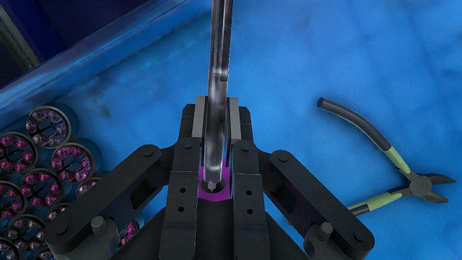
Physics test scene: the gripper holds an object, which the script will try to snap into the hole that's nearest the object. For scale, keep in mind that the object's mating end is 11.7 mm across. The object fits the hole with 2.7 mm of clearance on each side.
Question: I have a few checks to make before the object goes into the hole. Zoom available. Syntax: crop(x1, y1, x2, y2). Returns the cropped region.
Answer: crop(170, 150, 270, 250)
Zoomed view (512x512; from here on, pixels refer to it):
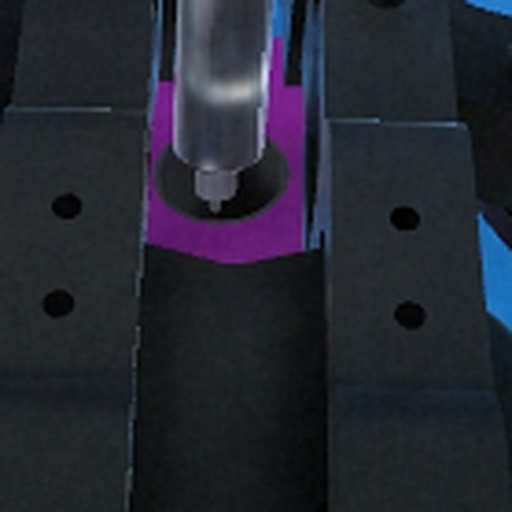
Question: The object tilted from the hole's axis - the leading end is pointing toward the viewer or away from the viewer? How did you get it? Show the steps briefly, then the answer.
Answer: Leading end at [214, 210]
20 mm back along its center line: [221, 79]
If it were straight, that would be at [211, 99]
The difference has a component of 22.3 px away from the viewer
At about 5.56 px/mm, that's 22.3 / 5.56 = 4.0 mm
Its rear end leans asin(4.0 / 20) = 12° that way, so its leading end points toward the viewer
=> Toward
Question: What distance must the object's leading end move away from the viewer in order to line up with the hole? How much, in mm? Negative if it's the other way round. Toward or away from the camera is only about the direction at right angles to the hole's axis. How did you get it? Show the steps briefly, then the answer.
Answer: Leading end at [214, 210], hole at [221, 173]
Gap along the axis ≈ 1.8 mm
Pushed straight in, it lands at [214, 220]
Its miss has a component of 47.0 px toward the viewer
Scale that way ≈ 5.57 px/mm
Offset = 47.0 / 5.57 = 8.4 mm
=> 8.4
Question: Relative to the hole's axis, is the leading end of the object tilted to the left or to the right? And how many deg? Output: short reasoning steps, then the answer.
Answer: Leading end at [214, 210]
20 mm back along its center line: [221, 79]
If it were straight, that would be at [211, 99]
The difference has a component of 10.9 px to the right
At about 7.99 px/mm, that's 10.9 / 7.99 = 1.4 mm
Its rear end leans asin(1.4 / 20) = 4° that way, so its leading end points to the left
=> Left, 4 degrees
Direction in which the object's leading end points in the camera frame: [-0.07, 0.90, 0.42]
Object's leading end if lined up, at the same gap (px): [221, 163]
